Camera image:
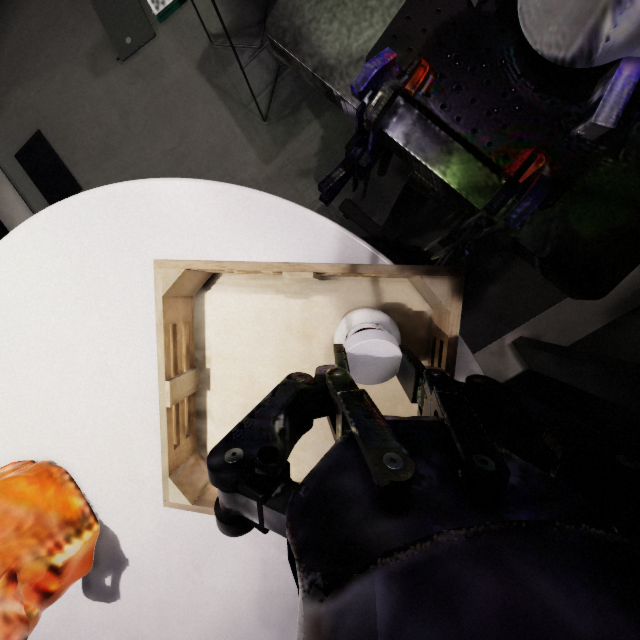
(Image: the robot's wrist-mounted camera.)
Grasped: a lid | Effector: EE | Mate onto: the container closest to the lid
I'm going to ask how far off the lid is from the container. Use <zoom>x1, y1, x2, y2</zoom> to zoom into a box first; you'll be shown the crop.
<zoom>320, 290, 430, 400</zoom>
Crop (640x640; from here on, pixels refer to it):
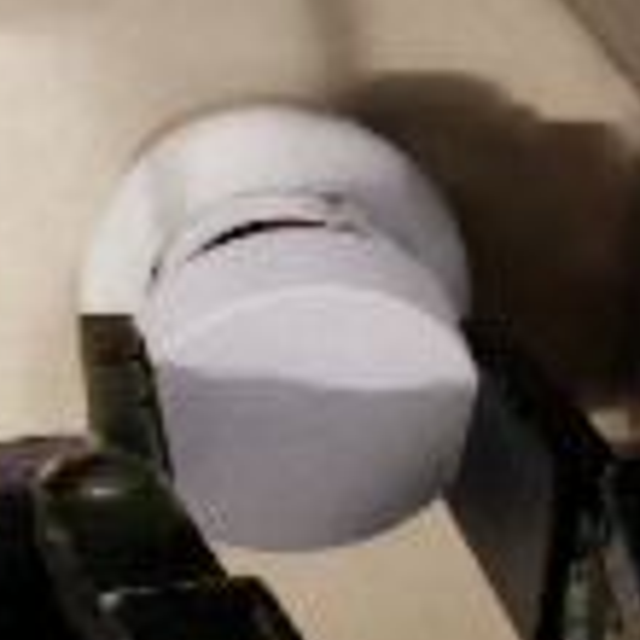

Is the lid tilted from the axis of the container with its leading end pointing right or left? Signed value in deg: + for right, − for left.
-6

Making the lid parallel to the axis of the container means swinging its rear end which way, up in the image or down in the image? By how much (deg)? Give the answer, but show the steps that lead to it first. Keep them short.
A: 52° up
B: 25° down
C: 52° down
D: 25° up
Leading end at [288, 366]
10 mm back along its center line: [302, 423]
If it were straight, that would be at [294, 388]
The difference has a component of 37.4 px down in the image
At about 8.72 px/mm, that's 37.4 / 8.72 = 4.3 mm
Its rear end leans asin(4.3 / 10) = 25° that way, so its leading end points up in the image
Answer: D
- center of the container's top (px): [282, 339]
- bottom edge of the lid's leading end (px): [271, 489]
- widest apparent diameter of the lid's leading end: 342 px
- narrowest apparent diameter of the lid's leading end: 258 px
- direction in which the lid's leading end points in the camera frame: [0.01, -0.53, 0.85]

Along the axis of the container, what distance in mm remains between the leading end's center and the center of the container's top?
Can't tell exactly from nearly end-on: about 0 to 18 mm. A look from the side would settle it.
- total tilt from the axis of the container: 26°
